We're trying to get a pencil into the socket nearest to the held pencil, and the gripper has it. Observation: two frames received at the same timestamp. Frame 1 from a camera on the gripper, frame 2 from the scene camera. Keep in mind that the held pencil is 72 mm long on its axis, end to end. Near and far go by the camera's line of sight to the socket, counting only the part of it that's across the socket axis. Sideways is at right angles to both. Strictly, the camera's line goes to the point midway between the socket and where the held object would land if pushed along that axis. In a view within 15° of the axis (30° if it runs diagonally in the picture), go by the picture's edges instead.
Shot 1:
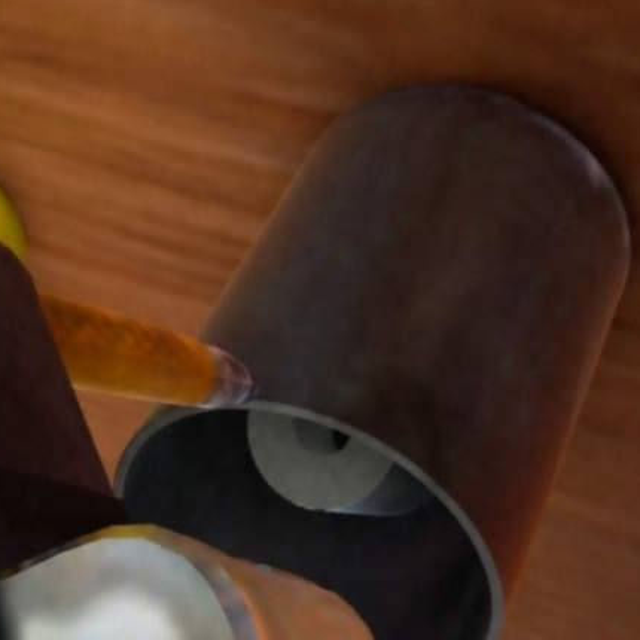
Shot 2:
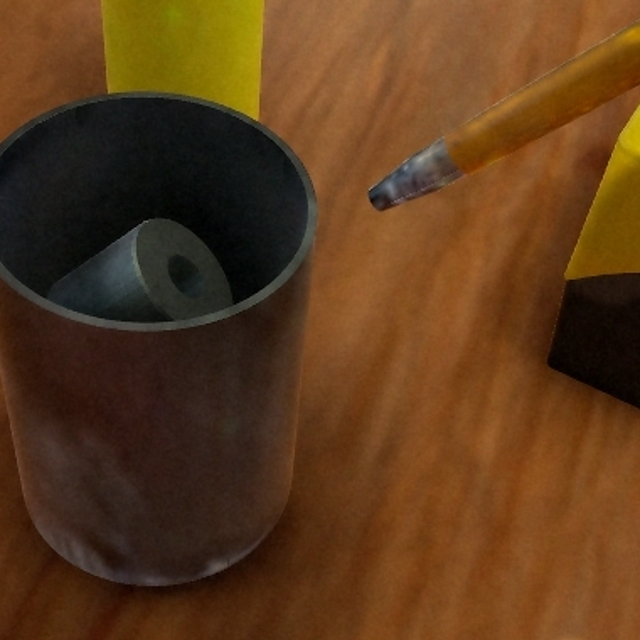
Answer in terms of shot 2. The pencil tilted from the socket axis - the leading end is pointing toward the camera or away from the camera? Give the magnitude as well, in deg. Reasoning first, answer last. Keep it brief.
Leading end at (376, 200)
30 mm back along its center line: (580, 85)
If it were straight, that would be at (578, 73)
The difference has a component of 3.7 px toward the camera
At about 2.13 px/mm, that's 3.7 / 2.13 = 1.7 mm
Its tail end leans asin(1.7 / 30) = 3° that way, so its leading end points away from the camera
Final answer: 3° away

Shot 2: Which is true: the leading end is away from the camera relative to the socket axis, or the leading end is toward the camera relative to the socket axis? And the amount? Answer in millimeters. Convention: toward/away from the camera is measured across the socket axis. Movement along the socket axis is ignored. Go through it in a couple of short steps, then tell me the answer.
Shot 2: leading end at (376, 200), socket at (186, 276)
Shot 1: leading end at (242, 385), socket at (322, 424)
Let g be the gap along the axis, d the offset away from shot 2's camera, and s the offset downward in shot 2
s ≈ 4.9 mm
In shot 2 it looks 24.8 mm out along the axis: 0.84 g + 0.55 d - 0.01 s = 24.8
In shot 1 it looks 7.7 mm out along the axis: 0.41 g + 0.78 d - 0.47 s = 7.7
Solving: g = 32.3 mm, d = -4.2 mm
Final answer: 4.2 mm toward

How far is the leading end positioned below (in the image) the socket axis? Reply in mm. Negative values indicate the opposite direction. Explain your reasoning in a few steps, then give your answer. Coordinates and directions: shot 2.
Leading end at (376, 200), socket at (186, 276)
Gap along the axis ≈ 32.3 mm
Pushed straight in, it lands at (192, 315)
Its miss has a component of 36.5 px down in the image
Scale that way ≈ 7.39 px/mm
Offset = 36.5 / 7.39 = 4.9 mm
Final answer: 4.9

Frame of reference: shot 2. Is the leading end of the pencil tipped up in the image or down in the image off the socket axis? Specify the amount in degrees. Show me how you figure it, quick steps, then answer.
Leading end at (376, 200)
30 mm back along its center line: (580, 85)
If it were straight, that would be at (578, 73)
The difference has a component of 11.0 px down in the image
At about 8.83 px/mm, that's 11.0 / 8.83 = 1.2 mm
Its tail end leans asin(1.2 / 30) = 2° that way, so its leading end points up in the image
Final answer: 2° up
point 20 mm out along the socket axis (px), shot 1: (241, 409)
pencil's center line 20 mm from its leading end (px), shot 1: (149, 363)
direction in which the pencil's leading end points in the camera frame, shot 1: [0.47, 0.18, 0.87]
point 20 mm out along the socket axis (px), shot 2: (294, 206)
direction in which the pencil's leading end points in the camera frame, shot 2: [-0.80, 0.38, 0.47]
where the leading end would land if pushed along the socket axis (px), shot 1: (376, 414)

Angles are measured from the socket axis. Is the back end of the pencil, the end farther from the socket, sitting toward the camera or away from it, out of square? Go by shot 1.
Toward the camera

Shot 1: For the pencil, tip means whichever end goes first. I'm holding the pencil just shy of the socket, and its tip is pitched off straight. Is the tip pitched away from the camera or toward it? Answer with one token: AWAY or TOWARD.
AWAY
